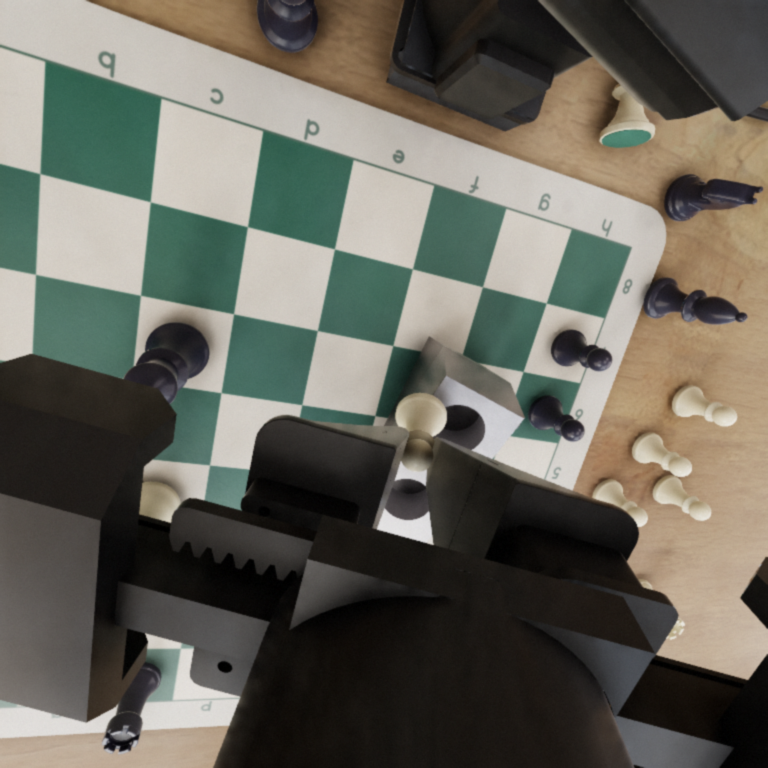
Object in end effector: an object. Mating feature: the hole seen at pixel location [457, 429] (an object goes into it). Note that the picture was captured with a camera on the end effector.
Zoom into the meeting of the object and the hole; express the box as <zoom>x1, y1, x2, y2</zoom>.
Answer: <zoom>280, 280, 510, 510</zoom>
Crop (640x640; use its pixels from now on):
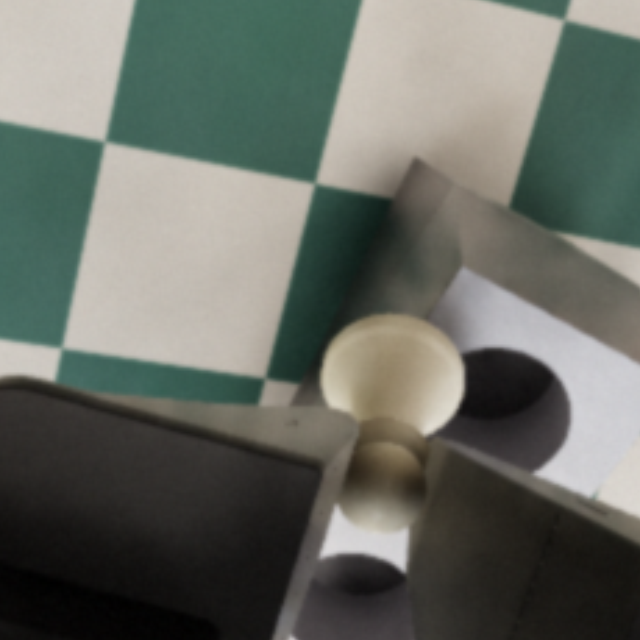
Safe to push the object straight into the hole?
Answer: Not yet. Swing the object's back end 2.5° right and 7.3° to the near side, pivoting on its leading end. Move the object 0.014 m right and 0.009 m to the far side. Then push it straight in.
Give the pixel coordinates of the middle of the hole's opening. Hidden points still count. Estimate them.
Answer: [493, 416]
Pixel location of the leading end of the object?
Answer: [393, 370]
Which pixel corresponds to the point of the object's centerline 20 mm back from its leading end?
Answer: [384, 455]
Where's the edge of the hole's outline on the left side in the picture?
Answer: [416, 418]
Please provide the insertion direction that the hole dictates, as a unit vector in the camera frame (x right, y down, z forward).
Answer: [0.10, -0.39, 0.92]
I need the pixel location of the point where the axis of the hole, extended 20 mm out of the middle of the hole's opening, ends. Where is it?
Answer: [501, 489]
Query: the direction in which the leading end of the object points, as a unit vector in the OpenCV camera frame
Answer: [0.13, -0.51, 0.85]
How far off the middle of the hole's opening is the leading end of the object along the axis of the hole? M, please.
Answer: 0.002 m
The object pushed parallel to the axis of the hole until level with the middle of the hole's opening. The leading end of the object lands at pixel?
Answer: [393, 365]
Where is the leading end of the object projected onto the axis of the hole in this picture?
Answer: [494, 422]
